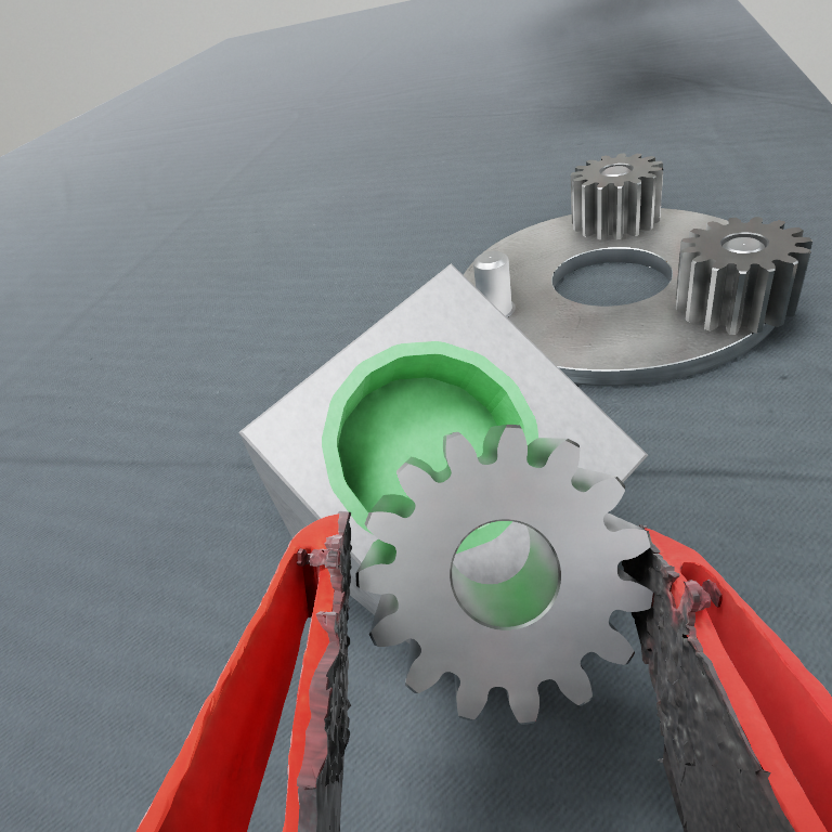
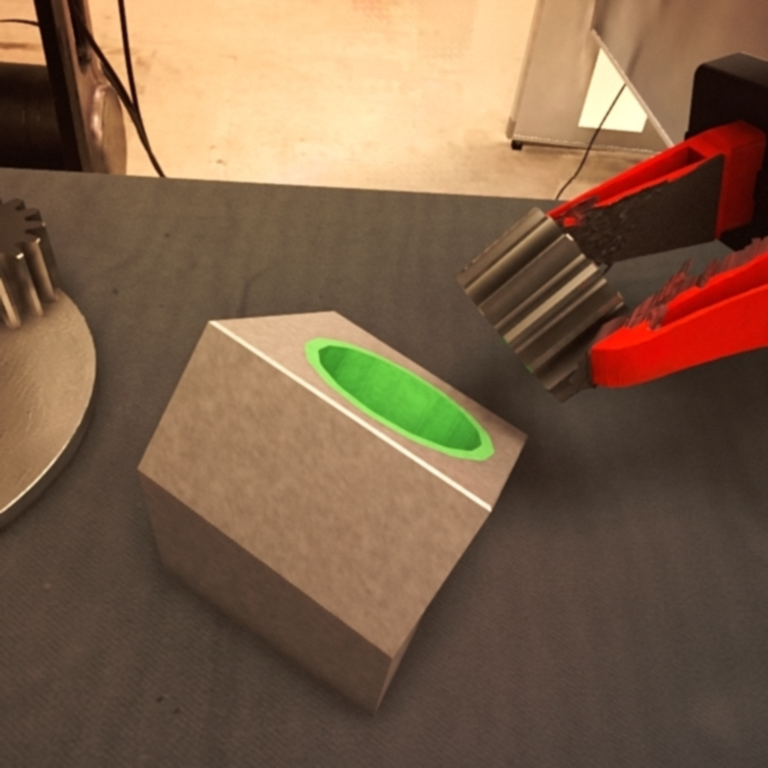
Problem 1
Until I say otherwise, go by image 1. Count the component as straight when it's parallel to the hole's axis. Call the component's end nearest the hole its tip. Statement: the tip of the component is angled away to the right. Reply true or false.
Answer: true

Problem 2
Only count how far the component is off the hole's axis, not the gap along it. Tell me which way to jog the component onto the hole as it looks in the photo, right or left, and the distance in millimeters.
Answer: Left, 6 millimeters

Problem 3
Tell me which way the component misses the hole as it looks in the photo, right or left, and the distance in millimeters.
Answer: Right, 6 millimeters

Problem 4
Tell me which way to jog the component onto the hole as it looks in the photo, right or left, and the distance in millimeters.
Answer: Left, 6 millimeters

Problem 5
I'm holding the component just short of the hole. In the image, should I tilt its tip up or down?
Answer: Down

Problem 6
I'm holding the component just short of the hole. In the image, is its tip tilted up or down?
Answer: Up

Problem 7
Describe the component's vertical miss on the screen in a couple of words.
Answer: Too far down

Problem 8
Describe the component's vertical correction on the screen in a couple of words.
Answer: Move it up
